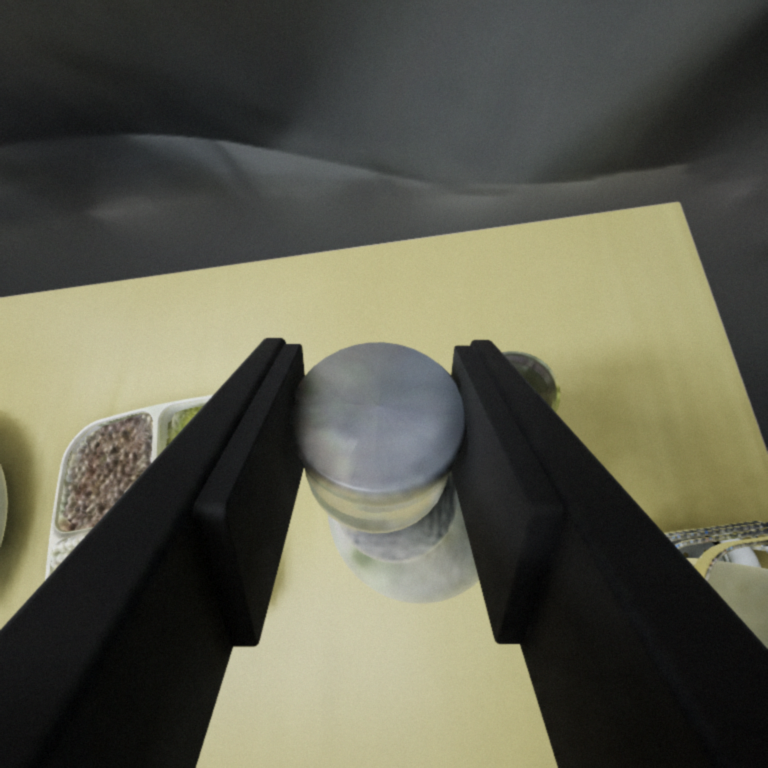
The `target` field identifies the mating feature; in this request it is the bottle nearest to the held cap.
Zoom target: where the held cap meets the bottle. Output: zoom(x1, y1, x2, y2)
zoom(230, 340, 530, 640)
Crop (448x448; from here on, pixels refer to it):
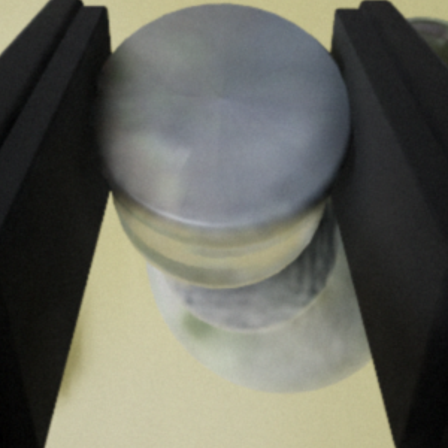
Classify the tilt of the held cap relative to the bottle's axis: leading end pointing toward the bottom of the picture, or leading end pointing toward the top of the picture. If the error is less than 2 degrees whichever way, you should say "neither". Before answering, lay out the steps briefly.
Leading end at (220, 182)
20 mm back along its center line: (222, 109)
If it were straight, that would be at (187, 159)
The difference has a component of 50.5 px toward the top of the picture
At about 9.08 px/mm, that's 50.5 / 9.08 = 5.6 mm
Its tail end leans asin(5.6 / 20) = 16° that way, so its leading end points toward the bottom of the picture
=> Down
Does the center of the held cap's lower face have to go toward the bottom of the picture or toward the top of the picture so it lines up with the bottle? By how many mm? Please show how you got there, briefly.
Leading end at (220, 182), bottle at (244, 230)
Gap along the axis ≈ 5.9 mm
Pushed straight on, it lands at (227, 187)
Its miss has a component of 43.4 px toward the top of the picture
Scale that way ≈ 7.0 px/mm
Offset = 43.4 / 7.0 = 6.2 mm
=> Down, 6.2 mm
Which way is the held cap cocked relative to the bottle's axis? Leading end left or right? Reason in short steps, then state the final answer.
Leading end at (220, 182)
20 mm back along its center line: (222, 109)
If it were straight, that would be at (187, 159)
The difference has a component of 31.7 px right
At about 9.04 px/mm, that's 31.7 / 9.04 = 3.5 mm
Its tail end leans asin(3.5 / 20) = 10° that way, so its leading end points left
=> Left
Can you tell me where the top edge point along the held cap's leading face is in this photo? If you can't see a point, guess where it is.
(220, 94)
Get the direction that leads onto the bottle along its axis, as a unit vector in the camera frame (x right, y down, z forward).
[0.16, 0.31, 0.94]
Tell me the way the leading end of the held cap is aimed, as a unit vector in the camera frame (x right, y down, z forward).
[-0.02, 0.57, 0.82]
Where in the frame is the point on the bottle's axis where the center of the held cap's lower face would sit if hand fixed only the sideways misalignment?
(238, 228)
